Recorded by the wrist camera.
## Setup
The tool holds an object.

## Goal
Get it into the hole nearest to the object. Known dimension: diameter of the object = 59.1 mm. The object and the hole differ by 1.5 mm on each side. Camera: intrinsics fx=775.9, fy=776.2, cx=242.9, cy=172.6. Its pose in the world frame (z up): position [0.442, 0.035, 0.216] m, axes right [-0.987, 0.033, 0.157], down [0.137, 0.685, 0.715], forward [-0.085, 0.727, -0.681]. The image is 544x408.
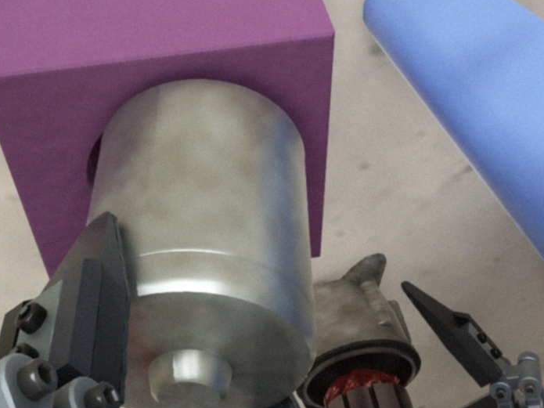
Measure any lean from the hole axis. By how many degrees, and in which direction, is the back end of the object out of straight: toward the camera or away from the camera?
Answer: 2°, toward the camera

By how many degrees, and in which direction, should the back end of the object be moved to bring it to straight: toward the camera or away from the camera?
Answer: 2°, away from the camera

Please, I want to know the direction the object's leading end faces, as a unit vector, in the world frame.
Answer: [-0.16, 0.03, -0.99]

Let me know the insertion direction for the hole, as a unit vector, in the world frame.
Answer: [0.00, 0.00, -1.00]

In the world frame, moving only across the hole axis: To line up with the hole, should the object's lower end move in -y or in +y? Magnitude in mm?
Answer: +y, 9.9 mm

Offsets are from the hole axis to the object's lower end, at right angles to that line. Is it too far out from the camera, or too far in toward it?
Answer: Too far in toward the camera, 9.8 mm.
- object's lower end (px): [203, 158]
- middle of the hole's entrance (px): [190, 171]
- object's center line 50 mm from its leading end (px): [194, 300]
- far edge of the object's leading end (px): [212, 225]
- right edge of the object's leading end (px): [304, 153]
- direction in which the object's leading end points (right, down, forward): [0.00, -0.71, 0.71]
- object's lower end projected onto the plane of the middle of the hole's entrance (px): [200, 146]
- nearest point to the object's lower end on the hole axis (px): [192, 183]
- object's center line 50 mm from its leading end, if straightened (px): [227, 300]
